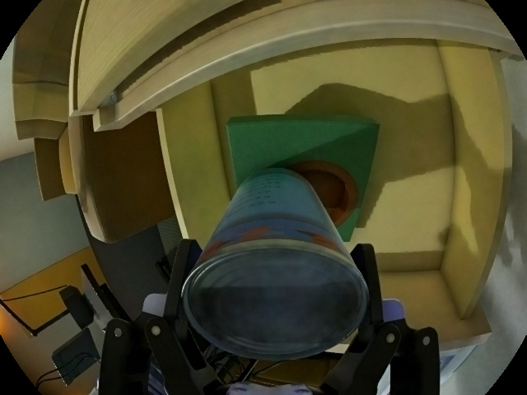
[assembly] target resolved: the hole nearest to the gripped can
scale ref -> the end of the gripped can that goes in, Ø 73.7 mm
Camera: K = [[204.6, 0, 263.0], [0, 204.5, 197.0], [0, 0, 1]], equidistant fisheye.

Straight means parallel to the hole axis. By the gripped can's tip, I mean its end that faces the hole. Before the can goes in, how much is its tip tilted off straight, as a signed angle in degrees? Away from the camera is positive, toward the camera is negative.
+18°
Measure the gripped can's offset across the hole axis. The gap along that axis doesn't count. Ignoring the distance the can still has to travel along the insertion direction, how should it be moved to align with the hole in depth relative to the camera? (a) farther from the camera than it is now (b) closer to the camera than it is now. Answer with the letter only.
a
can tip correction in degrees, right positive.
3
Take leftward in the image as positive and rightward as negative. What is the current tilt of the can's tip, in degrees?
3°
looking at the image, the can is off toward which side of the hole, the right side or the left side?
the left side
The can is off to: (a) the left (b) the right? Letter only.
a
